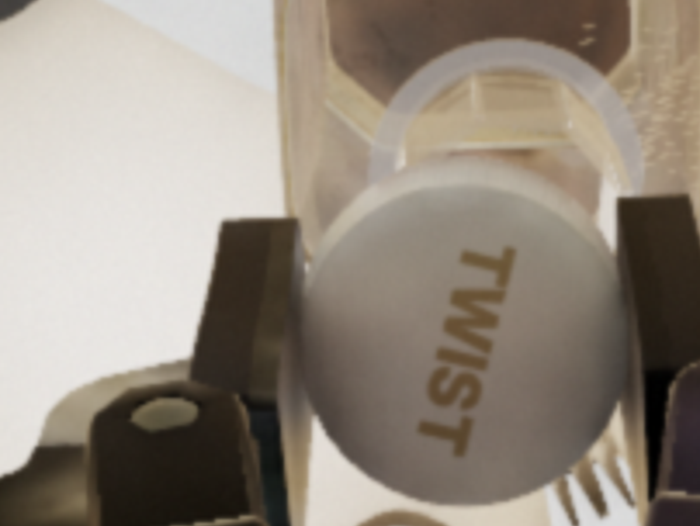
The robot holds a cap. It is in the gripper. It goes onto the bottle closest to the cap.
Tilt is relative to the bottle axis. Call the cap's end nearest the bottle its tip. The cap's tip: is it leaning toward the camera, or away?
away

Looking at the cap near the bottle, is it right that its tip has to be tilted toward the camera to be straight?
Yes

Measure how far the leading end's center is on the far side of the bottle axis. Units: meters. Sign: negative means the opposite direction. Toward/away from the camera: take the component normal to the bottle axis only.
0.0020

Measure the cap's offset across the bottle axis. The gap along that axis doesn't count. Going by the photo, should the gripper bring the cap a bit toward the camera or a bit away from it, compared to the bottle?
A bit toward the camera, 2.0 mm.

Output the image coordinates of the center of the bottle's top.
(516, 227)

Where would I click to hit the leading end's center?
(463, 316)

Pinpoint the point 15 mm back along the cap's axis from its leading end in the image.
(463, 335)

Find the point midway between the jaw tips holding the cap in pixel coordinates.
(464, 296)

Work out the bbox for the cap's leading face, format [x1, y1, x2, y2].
[301, 157, 624, 473]

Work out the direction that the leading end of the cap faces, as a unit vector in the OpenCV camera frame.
[-0.09, -0.11, 0.99]

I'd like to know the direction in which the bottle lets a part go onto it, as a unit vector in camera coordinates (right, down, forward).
[-0.10, -0.34, 0.93]

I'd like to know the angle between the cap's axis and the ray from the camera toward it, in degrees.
7

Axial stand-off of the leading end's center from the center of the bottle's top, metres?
0.0209 m

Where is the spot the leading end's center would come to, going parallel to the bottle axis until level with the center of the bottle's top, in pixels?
(460, 249)

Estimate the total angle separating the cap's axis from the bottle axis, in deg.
14
